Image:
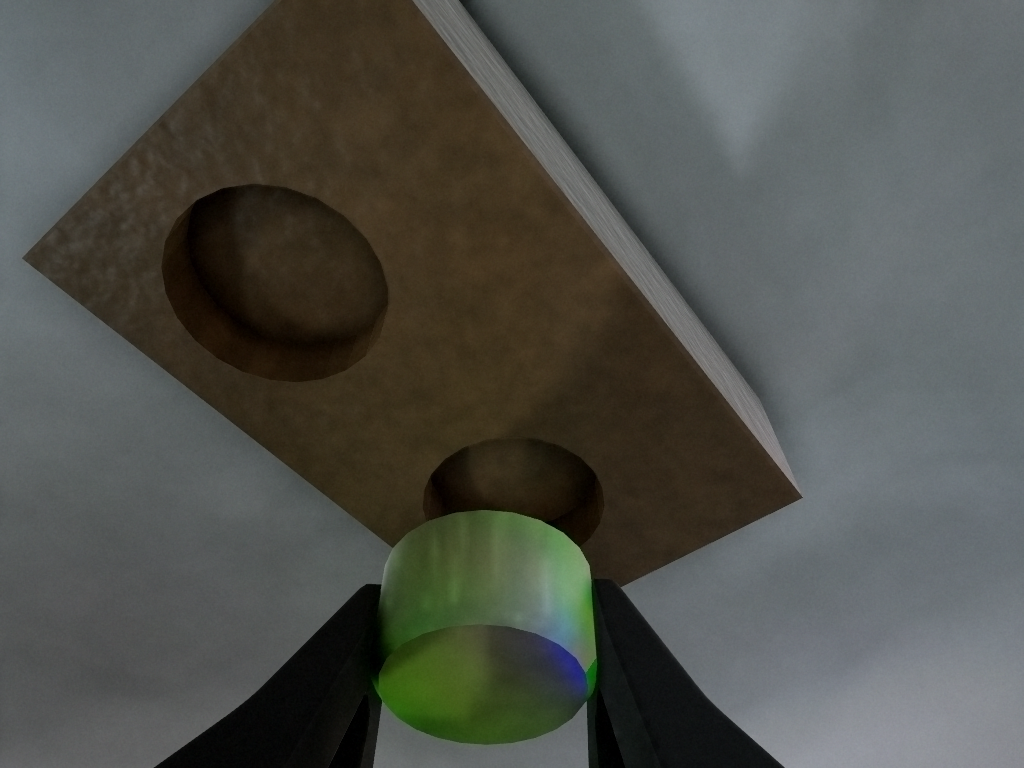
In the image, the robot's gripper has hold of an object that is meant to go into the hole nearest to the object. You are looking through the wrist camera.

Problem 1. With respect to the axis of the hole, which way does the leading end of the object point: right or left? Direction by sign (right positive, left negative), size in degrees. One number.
1

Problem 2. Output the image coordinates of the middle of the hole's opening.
(513, 506)

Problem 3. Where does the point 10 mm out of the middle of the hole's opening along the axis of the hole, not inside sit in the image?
(513, 551)

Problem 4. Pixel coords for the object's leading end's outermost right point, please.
(591, 585)

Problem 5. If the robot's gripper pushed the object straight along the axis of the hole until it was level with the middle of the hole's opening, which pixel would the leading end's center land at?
(490, 488)

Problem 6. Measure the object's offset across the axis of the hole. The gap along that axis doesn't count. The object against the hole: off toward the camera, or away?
toward the camera

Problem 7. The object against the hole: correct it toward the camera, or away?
away

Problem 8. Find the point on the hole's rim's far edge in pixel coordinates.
(511, 568)

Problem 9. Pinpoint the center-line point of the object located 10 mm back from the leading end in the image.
(485, 642)

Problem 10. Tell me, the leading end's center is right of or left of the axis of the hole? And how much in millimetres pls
3.9 mm left

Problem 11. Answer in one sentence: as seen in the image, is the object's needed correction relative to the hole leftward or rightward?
Its needed correction is rightward.

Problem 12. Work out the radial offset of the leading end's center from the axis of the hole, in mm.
5.7
